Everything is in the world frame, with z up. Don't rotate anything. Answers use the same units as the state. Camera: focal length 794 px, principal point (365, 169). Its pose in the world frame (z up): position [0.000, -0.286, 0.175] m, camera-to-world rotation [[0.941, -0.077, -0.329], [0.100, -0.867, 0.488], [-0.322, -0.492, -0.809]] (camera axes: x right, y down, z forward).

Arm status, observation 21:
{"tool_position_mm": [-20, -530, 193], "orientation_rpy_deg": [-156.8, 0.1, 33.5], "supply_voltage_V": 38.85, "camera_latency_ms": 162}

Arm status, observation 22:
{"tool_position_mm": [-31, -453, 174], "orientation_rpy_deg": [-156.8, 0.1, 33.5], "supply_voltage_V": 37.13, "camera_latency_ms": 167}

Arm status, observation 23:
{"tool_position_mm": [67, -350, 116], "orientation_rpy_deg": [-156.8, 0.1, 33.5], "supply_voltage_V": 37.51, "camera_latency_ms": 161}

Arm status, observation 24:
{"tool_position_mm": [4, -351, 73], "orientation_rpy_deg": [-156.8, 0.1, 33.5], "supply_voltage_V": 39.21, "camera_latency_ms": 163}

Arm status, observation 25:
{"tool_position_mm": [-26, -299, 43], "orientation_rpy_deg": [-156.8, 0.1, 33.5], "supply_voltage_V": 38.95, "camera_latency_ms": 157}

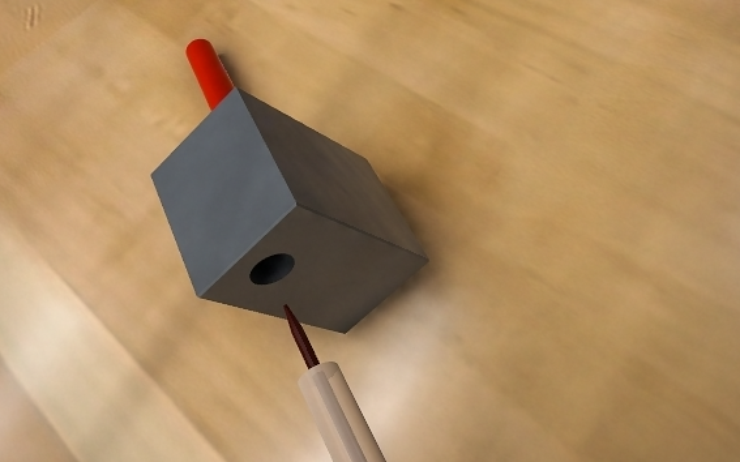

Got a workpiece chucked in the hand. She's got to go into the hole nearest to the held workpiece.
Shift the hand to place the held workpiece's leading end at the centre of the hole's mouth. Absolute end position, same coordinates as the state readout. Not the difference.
[-31, -291, 41]
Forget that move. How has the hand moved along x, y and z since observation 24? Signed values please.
[-30, 52, -30]
